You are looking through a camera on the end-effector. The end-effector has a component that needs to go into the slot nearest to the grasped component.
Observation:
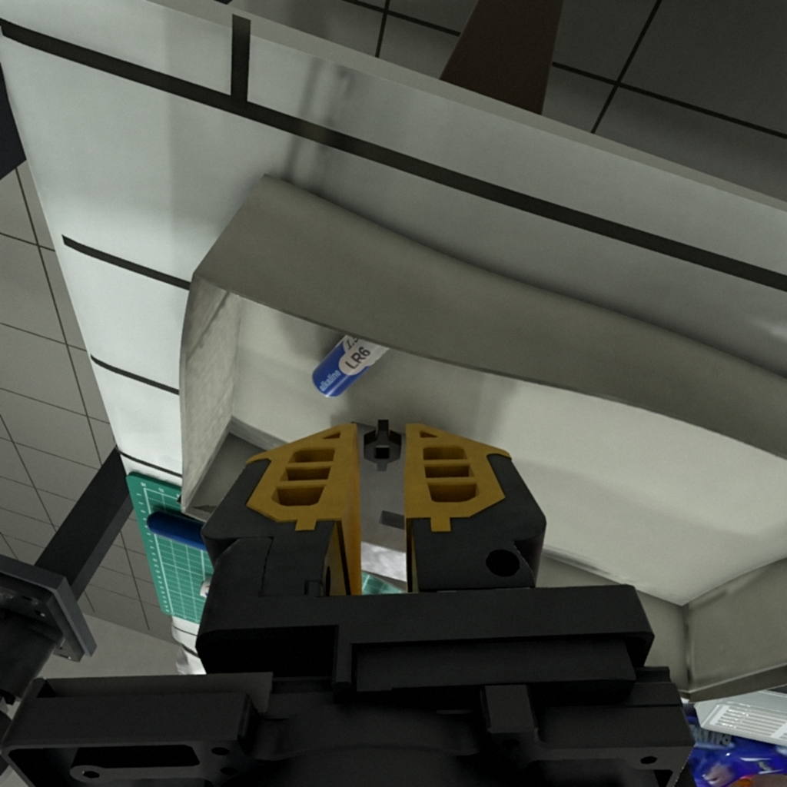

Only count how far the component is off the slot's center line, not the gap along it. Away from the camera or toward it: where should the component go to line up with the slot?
Toward it
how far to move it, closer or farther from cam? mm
closer, 2.1 mm
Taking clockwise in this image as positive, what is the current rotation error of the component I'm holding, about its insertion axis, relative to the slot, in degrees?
-15.6°
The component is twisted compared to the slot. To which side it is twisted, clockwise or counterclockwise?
Counterclockwise
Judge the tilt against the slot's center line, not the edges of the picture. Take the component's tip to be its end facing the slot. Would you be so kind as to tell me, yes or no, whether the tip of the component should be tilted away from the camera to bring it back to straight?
No
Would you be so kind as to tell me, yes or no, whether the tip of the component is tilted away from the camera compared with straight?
Yes
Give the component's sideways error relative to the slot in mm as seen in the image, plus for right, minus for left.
-6.7 mm
